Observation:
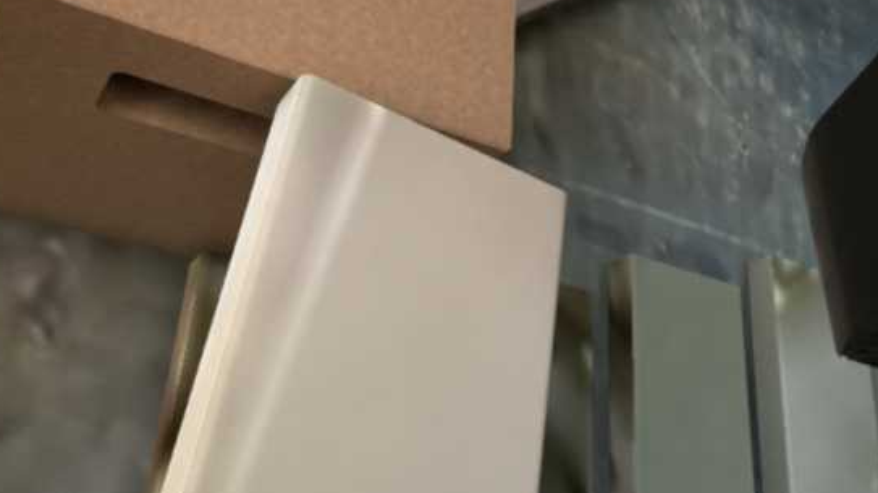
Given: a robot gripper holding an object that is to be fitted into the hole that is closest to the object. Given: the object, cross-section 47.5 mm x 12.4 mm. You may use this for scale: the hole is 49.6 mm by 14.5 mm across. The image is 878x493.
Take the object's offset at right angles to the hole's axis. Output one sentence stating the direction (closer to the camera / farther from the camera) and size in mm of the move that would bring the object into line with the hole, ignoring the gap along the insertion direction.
Move it 12.2 mm farther from the camera.

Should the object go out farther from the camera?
Yes

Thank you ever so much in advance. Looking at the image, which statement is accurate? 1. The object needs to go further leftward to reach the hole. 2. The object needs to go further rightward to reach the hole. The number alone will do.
1

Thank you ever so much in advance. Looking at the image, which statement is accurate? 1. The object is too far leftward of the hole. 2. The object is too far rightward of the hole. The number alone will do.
2

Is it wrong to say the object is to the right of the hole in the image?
No

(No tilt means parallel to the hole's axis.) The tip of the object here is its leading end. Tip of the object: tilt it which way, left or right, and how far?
6° to the left

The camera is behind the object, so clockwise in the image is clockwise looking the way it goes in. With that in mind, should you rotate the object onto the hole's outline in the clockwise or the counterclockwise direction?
Rotate it in the clockwise direction.

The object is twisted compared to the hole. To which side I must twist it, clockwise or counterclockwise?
Clockwise

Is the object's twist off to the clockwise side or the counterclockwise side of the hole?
counterclockwise

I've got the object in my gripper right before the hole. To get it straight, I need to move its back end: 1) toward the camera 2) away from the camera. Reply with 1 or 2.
2

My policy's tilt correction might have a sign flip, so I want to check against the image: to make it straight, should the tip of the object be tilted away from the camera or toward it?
The tip should be tilted toward the camera.

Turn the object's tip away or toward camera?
toward
